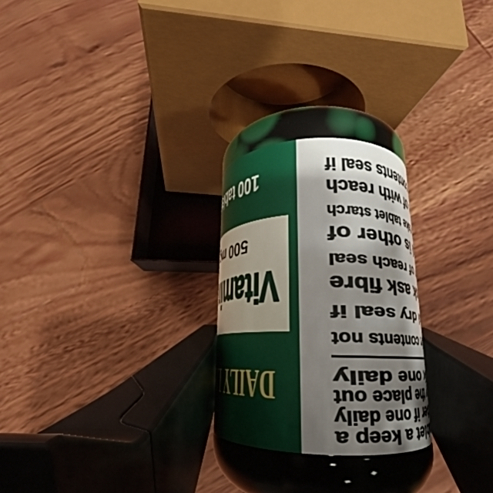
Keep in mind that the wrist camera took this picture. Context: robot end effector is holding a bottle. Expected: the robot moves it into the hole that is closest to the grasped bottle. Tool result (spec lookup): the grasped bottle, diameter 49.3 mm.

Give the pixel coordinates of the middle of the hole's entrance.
[285, 118]
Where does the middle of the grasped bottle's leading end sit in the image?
[310, 149]
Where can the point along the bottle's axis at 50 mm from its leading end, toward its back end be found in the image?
[315, 327]
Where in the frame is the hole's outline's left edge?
[210, 121]
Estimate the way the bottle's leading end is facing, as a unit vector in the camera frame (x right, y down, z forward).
[0.02, -0.96, 0.27]
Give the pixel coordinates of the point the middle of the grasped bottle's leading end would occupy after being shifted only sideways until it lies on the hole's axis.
[285, 169]
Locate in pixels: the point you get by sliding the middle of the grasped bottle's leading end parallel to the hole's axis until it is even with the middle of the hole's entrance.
[309, 94]
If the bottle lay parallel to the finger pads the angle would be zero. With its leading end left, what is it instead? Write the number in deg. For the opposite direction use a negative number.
0
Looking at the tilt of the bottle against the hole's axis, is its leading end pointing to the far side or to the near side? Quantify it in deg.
near side, 1°
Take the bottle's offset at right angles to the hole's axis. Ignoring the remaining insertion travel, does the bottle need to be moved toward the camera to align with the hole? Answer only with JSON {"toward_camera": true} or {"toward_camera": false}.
{"toward_camera": false}
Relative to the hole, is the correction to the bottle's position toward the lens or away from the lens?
Away from the lens
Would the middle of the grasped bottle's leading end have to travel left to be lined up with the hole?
yes
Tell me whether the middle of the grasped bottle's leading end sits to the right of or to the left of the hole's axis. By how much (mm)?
right, 7.3 mm
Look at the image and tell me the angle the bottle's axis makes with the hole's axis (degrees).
1°
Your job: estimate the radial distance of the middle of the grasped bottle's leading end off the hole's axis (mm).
13.7 mm
